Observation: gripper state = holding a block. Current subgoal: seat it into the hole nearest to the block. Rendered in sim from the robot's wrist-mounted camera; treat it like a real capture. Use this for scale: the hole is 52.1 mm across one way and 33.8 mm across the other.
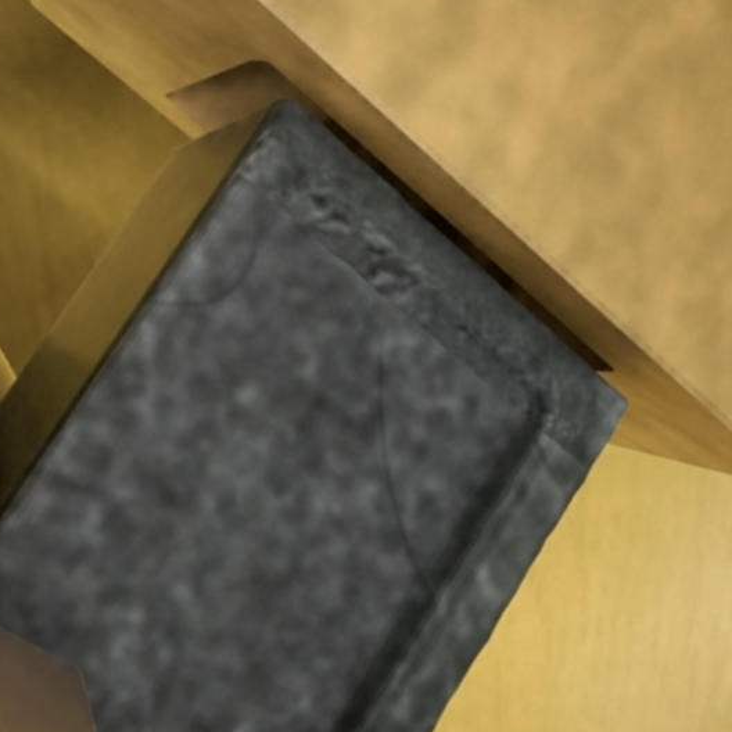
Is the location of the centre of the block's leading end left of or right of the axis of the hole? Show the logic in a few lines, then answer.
Leading end at (398, 266), hole at (381, 228)
Gap along the axis ≈ 3.8 mm
Pushed straight in, it lands at (417, 238)
Its miss has a component of 35.8 px right
Scale that way ≈ 8.96 px/mm
Offset = 35.8 / 8.96 = 4.0 mm
=> right

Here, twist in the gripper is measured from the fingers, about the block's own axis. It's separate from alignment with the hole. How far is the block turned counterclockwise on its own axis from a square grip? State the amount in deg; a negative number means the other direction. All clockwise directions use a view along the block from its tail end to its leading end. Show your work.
Across its leading end, its midline runs from (227, 118) to (548, 397)
Square in the fingers, that would run from (228, 117) to (546, 397)
So it's rolled about 1° counterclockwise
=> +1

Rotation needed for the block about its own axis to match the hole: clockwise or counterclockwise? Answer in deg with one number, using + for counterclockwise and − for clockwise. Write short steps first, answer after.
Across its leading end, its midline runs from (227, 118) to (548, 397)
Matched to the hole, that would run from (228, 118) to (547, 397)
So it's rolled about 0°
=> 0

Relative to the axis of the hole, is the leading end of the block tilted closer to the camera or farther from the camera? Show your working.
If it were straight, the block would be seen about 75° from end-on
It's seen about 70° from end-on
Its tail end leans 75 - 70 = 5° closer to the camera, so its leading end points farther from the camera
=> farther

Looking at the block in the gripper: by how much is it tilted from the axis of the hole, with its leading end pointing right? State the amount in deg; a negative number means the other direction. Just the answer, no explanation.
-2

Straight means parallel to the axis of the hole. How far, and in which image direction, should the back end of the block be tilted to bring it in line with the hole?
2° to the left

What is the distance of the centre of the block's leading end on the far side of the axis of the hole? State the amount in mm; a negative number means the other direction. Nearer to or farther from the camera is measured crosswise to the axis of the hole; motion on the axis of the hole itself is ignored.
-4.8

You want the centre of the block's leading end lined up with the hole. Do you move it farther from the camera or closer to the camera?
farther

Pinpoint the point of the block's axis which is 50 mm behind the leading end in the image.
(147, 653)

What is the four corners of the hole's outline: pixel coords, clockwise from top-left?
(163, 95), (262, 55), (621, 375), (463, 348)

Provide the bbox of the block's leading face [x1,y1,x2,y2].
[175, 87, 641, 401]

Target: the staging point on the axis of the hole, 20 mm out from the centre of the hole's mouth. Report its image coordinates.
(281, 372)

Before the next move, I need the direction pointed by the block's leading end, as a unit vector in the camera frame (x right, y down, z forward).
[0.54, -0.83, 0.13]

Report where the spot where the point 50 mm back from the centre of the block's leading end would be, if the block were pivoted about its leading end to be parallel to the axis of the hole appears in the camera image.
(136, 642)
